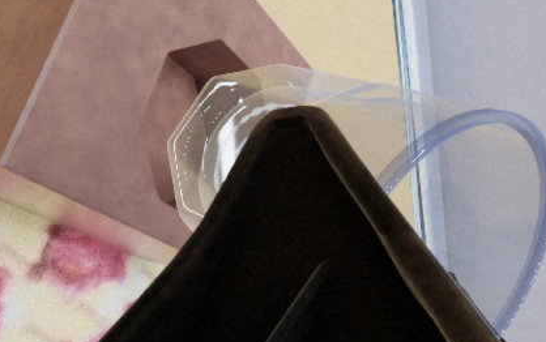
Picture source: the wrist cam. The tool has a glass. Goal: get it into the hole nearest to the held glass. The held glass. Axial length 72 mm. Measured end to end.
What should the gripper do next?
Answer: Swing the glass's rear end 15.6° toward the top of the picture and 17.9° away from the viewer, pivoting on its leading end. Move the glass 4.8 mm toward the top of the picture and 13.4 mm away from the viewer. Then push it straight in.
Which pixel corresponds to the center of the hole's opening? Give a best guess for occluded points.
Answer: (214, 134)
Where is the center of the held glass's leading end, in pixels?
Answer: (251, 153)
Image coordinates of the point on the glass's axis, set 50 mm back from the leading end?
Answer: (377, 230)
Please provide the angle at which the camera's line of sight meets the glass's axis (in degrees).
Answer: 37.1°
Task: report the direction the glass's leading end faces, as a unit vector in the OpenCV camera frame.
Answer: [-0.66, -0.40, 0.64]
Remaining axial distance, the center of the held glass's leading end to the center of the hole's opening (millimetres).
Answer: 25.0 mm
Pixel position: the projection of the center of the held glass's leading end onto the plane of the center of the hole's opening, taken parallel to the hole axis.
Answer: (180, 148)
